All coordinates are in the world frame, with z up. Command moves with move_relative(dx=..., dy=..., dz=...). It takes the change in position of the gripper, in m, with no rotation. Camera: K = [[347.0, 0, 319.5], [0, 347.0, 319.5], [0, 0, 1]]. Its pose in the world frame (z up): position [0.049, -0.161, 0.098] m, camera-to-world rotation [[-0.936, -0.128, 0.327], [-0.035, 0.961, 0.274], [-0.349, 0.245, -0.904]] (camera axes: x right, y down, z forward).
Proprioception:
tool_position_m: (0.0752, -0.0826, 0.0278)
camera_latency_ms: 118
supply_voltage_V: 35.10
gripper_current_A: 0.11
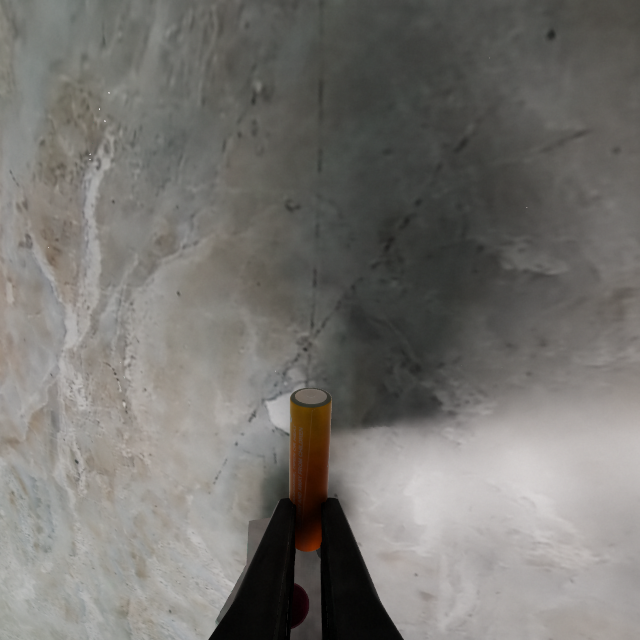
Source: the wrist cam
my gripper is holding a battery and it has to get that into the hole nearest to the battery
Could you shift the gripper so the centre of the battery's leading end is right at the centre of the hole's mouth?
move_relative(dx=0.0036, dy=0.0197, dz=0.0051)
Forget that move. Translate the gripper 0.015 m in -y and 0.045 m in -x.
move_relative(dx=-0.0450, dy=-0.0150, dz=0.0000)
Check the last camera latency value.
118 ms
